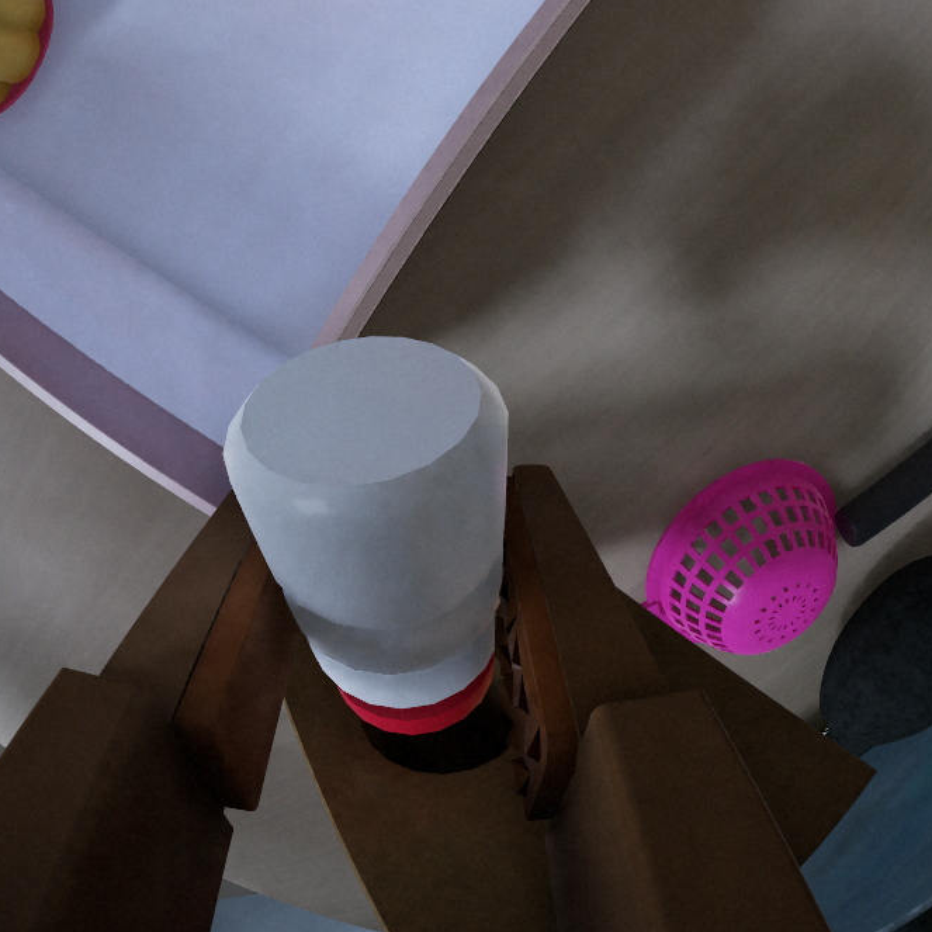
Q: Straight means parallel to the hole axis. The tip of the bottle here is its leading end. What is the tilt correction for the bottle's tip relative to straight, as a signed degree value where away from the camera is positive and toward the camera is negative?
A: -17°
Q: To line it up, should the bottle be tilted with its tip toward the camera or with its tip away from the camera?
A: Tilt it 17° with its tip toward the camera.
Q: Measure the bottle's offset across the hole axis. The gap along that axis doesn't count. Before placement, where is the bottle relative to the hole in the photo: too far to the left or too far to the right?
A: It's too far to the left.
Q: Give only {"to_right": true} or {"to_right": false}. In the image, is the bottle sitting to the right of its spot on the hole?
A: {"to_right": false}
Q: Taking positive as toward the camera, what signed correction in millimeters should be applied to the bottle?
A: -0.8 mm
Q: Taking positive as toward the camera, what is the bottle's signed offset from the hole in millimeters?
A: +0.8 mm
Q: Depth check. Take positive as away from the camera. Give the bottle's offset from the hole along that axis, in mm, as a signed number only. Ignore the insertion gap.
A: -0.8
